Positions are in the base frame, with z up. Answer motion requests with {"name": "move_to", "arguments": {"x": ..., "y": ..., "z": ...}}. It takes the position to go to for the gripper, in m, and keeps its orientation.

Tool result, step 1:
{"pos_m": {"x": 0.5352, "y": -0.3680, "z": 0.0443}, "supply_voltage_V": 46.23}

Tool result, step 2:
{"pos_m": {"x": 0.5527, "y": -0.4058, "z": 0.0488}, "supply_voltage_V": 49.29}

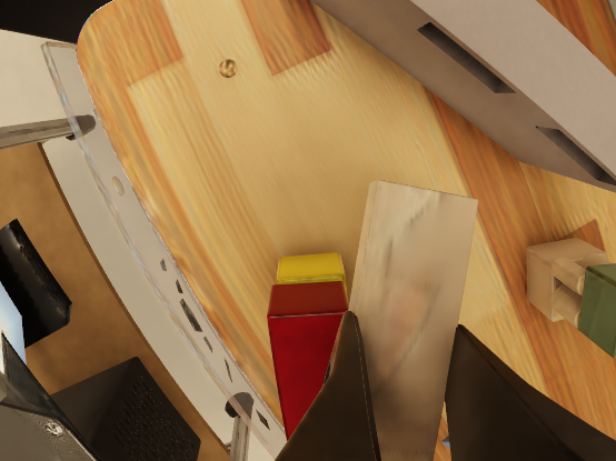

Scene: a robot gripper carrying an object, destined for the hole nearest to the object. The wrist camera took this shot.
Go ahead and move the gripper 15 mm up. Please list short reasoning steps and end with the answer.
Now at {"x": 0.5527, "y": -0.4058, "z": 0.0488}
Move by {"x": 0.0000, "y": 0.0000, "z": 0.0150}
x: 0.5527 + 0.0000 = 0.5527
y: -0.4058 + 0.0000 = -0.4058
z: 0.0488 + 0.0150 = 0.0638
So: {"name": "move_to", "arguments": {"x": 0.5527, "y": -0.4058, "z": 0.0638}}
